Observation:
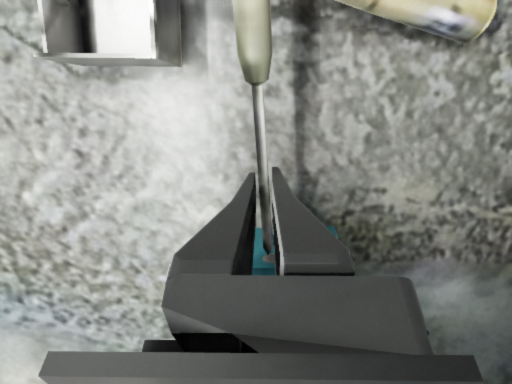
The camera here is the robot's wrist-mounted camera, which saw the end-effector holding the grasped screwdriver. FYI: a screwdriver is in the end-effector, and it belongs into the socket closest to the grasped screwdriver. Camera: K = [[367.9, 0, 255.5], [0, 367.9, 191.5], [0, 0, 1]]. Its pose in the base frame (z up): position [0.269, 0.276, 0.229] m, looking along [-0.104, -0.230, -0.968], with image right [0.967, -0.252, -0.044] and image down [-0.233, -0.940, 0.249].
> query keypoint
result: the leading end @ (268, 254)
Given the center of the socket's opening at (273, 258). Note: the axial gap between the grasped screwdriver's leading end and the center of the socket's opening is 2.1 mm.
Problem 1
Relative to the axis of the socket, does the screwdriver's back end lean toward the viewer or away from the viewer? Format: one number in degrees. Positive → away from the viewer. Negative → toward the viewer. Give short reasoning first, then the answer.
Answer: If it were straight, the screwdriver would be seen about 66° from end-on
It's seen about 51° from end-on
Its back end leans 66 - 51 = 15° toward the viewer, so its leading end points away from the viewer
=> -15

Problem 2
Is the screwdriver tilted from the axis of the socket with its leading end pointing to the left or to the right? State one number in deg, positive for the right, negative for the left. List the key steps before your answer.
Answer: Leading end at (268, 254)
50 mm back along its center line: (262, 169)
If it were straight, that would be at (261, 161)
The difference has a component of 0.5 px to the right
At about 2.08 px/mm, that's 0.5 / 2.08 = 0.2 mm
Its back end leans asin(0.2 / 50) = 0° that way
=> 0

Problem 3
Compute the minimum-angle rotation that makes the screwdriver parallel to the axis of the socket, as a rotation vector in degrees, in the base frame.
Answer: [-15, 3, 1]

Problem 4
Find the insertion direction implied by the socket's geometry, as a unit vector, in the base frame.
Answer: [-0.18, -0.98, 0.00]

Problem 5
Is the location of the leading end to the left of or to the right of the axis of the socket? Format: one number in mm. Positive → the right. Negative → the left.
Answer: -2.3

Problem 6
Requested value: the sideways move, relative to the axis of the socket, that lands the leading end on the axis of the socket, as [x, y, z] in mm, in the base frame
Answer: [2.3, -0.4, 0.4]
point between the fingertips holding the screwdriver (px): (263, 179)
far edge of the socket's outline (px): (272, 253)
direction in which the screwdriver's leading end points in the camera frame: [0.07, 0.87, 0.50]
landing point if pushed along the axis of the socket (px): (268, 258)
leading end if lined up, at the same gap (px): (273, 254)
